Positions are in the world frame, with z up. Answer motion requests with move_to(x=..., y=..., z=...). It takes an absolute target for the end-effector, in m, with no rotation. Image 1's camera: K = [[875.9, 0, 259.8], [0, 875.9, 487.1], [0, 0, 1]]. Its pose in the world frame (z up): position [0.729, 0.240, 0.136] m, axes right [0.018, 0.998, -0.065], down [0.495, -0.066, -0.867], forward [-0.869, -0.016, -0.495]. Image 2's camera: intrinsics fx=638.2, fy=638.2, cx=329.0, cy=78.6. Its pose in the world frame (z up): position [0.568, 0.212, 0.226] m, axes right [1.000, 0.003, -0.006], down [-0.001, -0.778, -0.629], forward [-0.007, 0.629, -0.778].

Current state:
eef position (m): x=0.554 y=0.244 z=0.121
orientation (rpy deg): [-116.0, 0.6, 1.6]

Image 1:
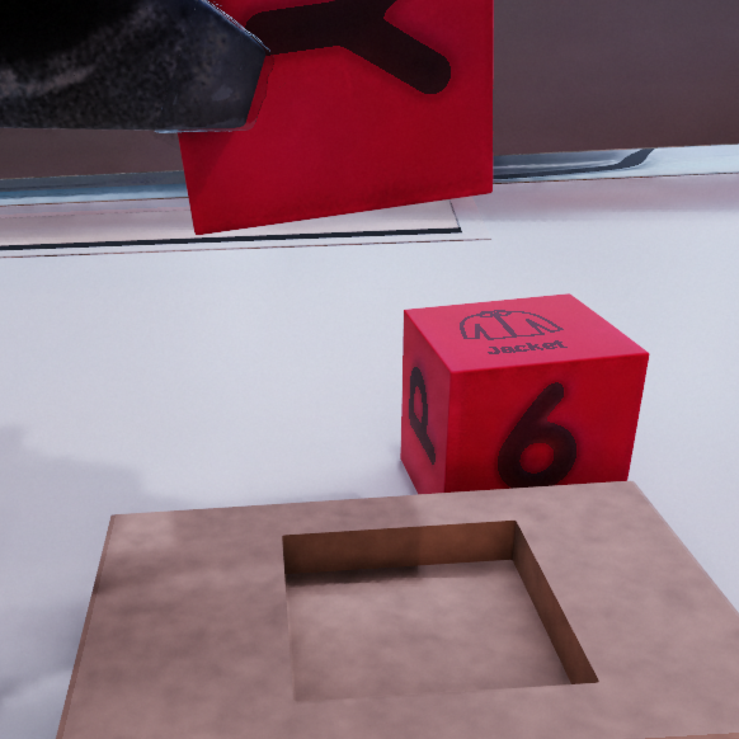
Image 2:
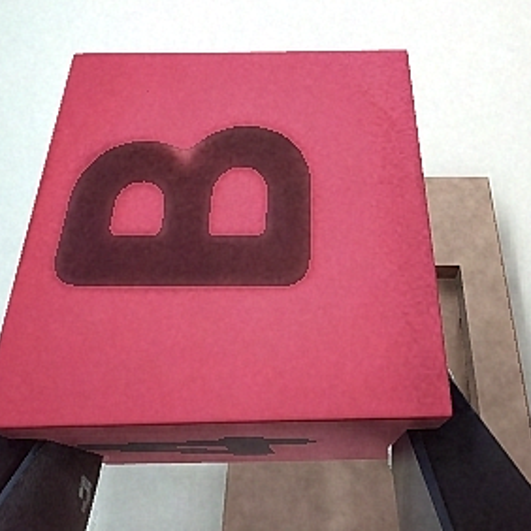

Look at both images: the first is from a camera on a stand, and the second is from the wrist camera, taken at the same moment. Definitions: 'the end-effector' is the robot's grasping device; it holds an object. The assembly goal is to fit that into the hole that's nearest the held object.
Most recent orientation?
[-116.0, 0.6, 1.6]
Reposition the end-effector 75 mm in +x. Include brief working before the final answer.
Now at x=0.554 y=0.244 z=0.121
Move by x=0.075 y=0.000 z=0.000
x: 0.554 + 0.075 = 0.629
y: 0.244 + 0.000 = 0.244
z: 0.121 + 0.000 = 0.121
=> move_to(x=0.629, y=0.244, z=0.121)
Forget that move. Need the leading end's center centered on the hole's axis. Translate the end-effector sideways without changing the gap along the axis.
move_to(x=0.582, y=0.259, z=0.121)
